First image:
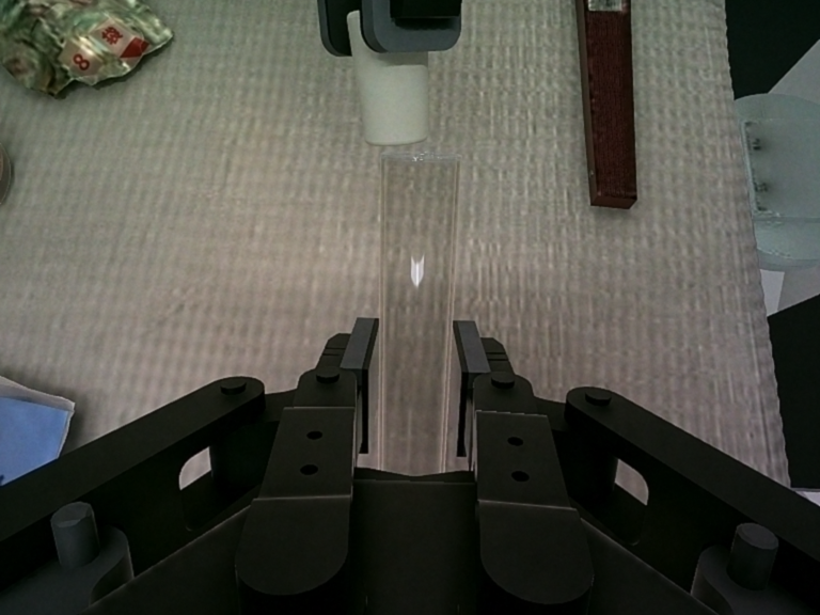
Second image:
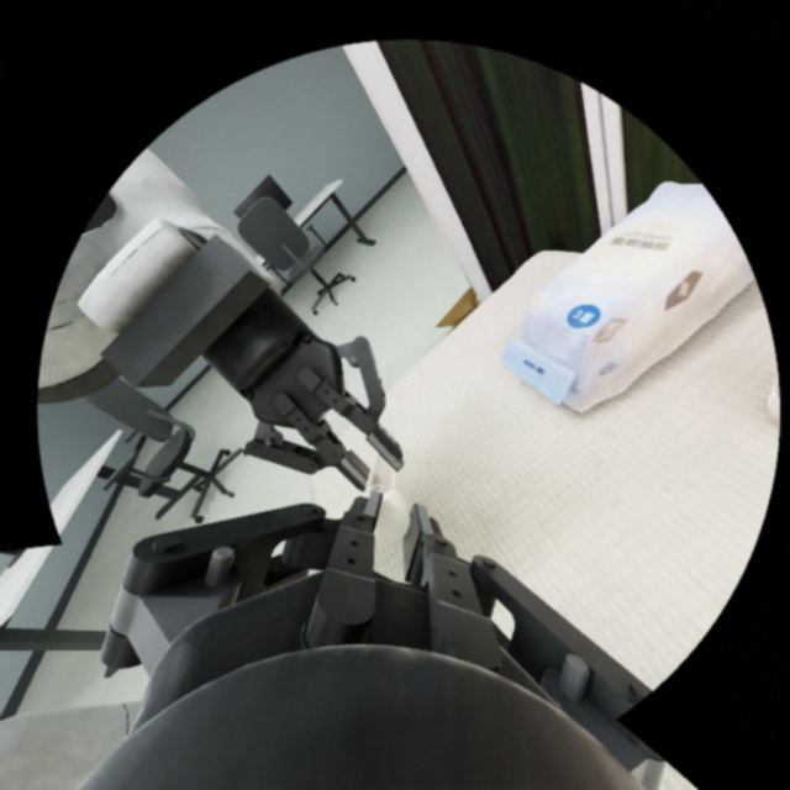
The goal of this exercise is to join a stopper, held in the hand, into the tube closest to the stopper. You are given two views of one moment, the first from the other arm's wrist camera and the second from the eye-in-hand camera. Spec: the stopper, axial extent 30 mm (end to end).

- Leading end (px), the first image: [396, 141]
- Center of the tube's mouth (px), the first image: [421, 153]
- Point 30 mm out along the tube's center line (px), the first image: [425, 18]
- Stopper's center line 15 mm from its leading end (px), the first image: [392, 79]
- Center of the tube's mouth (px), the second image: [378, 500]
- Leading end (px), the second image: [393, 503]
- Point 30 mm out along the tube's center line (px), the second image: [374, 525]
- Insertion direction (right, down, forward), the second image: [0.01, -0.08, 1.00]
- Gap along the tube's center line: 2.3 mm
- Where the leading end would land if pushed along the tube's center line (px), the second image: [393, 501]
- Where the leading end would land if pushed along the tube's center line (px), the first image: [396, 151]
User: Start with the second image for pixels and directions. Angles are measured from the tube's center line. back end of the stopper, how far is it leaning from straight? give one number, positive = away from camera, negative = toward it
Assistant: -7°
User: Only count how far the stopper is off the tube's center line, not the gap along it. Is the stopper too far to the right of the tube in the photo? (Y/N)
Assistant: Y
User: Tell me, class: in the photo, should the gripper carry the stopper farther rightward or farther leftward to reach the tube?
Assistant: It should carry it farther leftward.
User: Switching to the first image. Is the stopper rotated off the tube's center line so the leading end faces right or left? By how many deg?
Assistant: 5° right
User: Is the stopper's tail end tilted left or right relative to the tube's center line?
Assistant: Left
